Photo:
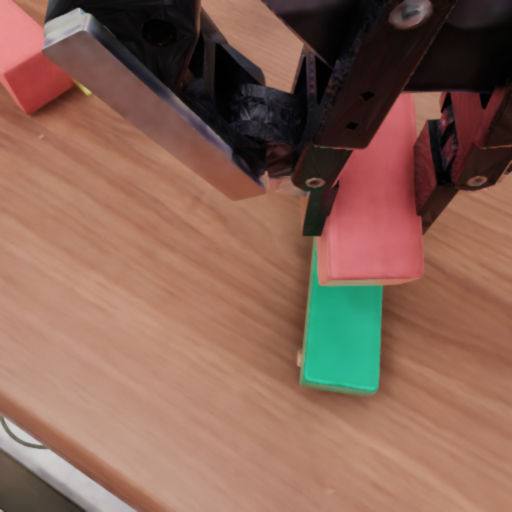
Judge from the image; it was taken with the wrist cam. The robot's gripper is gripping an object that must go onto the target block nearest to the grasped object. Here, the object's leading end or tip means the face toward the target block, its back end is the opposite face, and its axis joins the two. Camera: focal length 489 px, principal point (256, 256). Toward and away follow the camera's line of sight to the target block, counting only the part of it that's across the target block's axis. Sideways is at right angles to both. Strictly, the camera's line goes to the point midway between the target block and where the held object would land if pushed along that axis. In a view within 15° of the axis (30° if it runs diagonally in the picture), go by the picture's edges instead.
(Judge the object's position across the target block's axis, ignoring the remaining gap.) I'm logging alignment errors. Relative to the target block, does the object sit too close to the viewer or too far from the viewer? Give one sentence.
It sits too far from the viewer.
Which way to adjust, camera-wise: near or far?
Near.
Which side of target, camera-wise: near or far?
Far.
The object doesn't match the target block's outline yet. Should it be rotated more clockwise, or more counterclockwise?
It should be rotated more clockwise.
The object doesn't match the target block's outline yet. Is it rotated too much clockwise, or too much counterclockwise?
It's rotated too much counterclockwise.
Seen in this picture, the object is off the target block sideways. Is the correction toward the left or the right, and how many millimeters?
Toward the right, 9 mm
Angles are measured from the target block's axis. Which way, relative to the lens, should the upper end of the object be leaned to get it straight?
Away from the lens
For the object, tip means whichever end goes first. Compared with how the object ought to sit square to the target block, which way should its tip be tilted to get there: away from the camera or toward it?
Toward it
